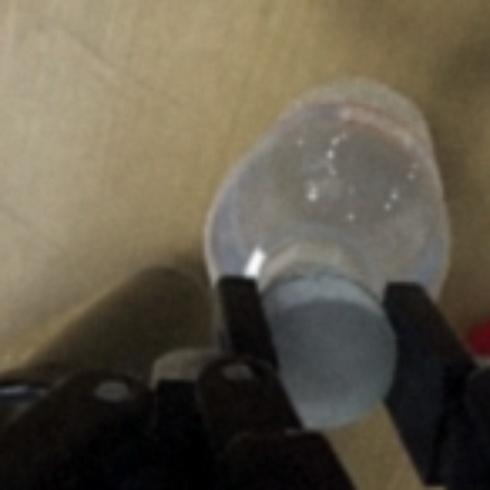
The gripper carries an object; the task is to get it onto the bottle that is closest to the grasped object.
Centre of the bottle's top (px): x=306, y=303
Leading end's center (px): x=313, y=335
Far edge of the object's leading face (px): x=295, y=399
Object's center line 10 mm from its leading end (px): x=322, y=359
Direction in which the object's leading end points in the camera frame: [0.01, -0.37, 0.93]
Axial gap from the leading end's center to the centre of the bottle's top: 20 mm
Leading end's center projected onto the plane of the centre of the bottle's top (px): x=321, y=301
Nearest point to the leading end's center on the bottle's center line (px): x=296, y=338
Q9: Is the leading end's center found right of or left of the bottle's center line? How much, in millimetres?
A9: 3 mm right
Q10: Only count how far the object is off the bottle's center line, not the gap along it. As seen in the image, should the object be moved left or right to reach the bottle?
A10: Left
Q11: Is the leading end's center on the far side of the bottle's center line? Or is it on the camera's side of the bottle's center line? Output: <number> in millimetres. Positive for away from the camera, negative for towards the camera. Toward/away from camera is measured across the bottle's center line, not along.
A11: -1
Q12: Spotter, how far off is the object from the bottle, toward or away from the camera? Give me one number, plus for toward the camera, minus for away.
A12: +1 mm
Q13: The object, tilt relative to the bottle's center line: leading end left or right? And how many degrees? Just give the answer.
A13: 15° left
